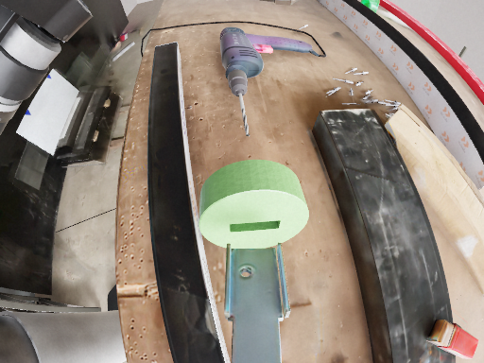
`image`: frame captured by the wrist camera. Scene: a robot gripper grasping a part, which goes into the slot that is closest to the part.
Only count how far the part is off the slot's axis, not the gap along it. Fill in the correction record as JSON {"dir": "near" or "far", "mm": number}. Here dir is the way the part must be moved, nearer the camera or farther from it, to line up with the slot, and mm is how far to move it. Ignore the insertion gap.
{"dir": "far", "mm": 11.8}

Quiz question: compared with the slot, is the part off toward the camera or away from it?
Toward it

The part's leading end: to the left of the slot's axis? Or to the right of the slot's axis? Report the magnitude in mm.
2.8 mm left

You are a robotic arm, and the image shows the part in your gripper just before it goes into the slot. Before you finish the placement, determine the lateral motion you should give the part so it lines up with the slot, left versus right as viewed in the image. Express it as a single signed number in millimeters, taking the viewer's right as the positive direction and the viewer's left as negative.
+2.8 mm

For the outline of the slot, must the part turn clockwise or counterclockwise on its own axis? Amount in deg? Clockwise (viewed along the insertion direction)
1.3° clockwise

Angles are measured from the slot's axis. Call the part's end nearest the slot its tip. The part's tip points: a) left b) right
b

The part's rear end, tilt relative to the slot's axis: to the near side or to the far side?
near side

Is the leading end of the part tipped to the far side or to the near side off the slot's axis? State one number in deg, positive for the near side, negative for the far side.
-14.0

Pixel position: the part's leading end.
(253, 246)

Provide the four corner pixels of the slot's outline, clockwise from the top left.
(229, 224), (280, 220), (278, 228), (229, 232)

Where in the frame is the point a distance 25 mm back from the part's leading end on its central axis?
(254, 275)

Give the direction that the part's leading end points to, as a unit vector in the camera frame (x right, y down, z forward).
[0.01, -0.55, 0.83]

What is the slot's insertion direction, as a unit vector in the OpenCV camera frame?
[-0.08, -0.73, 0.68]

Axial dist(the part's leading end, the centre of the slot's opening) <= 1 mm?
no

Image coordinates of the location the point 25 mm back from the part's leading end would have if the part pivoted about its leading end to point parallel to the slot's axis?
(257, 278)

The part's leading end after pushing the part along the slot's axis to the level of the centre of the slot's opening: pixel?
(250, 219)

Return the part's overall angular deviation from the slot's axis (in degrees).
14.3
